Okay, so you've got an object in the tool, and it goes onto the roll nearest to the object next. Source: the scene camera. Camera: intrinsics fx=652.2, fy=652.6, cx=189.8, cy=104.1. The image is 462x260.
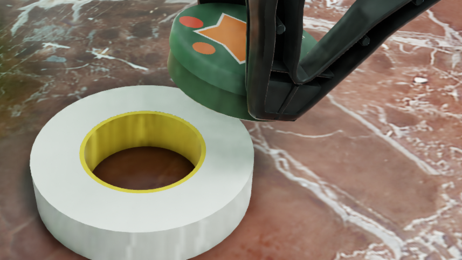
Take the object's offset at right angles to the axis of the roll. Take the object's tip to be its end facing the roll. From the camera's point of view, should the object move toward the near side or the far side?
Toward the near side.
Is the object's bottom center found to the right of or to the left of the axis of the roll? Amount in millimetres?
Right, 30 mm
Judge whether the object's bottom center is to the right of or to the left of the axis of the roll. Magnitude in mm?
Right, 30 mm
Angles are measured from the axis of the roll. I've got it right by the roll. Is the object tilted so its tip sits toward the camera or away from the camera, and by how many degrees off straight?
Tip toward the camera, 4°
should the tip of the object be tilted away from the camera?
yes
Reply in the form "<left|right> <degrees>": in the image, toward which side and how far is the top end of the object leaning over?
right 12
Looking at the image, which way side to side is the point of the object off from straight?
Left
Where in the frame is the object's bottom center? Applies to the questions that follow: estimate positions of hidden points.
(238, 80)
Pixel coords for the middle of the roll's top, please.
(143, 148)
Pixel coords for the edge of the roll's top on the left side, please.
(31, 147)
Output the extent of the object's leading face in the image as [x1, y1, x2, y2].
[166, 42, 309, 123]
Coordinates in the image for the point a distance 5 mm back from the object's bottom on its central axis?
(242, 66)
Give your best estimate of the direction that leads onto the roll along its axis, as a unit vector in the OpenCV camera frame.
[-0.01, 0.80, 0.60]
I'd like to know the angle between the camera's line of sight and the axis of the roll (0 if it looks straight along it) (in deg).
50°
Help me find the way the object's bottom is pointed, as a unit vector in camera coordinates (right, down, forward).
[-0.22, 0.82, 0.53]
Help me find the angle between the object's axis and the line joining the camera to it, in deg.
61°
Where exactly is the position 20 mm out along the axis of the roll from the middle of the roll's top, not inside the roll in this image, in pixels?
(140, 99)
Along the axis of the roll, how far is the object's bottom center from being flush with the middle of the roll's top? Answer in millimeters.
23 mm
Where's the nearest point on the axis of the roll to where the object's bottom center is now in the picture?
(140, 91)
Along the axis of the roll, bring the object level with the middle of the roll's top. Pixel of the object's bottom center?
(234, 136)
